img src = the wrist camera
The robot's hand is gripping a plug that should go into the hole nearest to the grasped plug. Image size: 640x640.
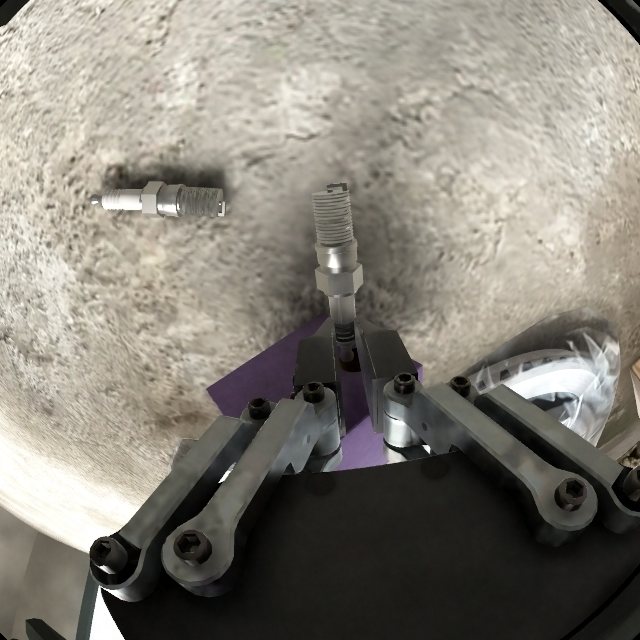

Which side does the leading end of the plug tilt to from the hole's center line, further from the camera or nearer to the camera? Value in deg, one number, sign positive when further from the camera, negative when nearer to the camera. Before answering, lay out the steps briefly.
If it were straight, the plug would be seen about 47° from end-on
It's seen about 53° from end-on
Its rear end leans 53 - 47 = 6° further from the camera, so its leading end points nearer to the camera
So: -6

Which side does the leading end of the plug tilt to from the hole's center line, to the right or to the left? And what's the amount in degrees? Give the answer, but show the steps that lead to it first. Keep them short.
Leading end at (347, 358)
50 mm back along its center line: (336, 252)
If it were straight, that would be at (324, 258)
The difference has a component of 13.6 px to the right
At about 2.69 px/mm, that's 13.6 / 2.69 = 5.1 mm
Its rear end leans asin(5.1 / 50) = 6° that way, so its leading end points to the left
So: left, 6 deg

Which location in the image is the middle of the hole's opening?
(356, 359)

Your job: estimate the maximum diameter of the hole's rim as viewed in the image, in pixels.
35 px

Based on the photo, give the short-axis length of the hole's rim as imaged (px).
24 px

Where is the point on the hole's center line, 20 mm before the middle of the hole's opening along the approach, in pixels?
(349, 325)

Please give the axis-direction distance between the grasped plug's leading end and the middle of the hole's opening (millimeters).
1.4 mm

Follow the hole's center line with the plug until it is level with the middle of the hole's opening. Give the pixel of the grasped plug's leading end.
(347, 360)
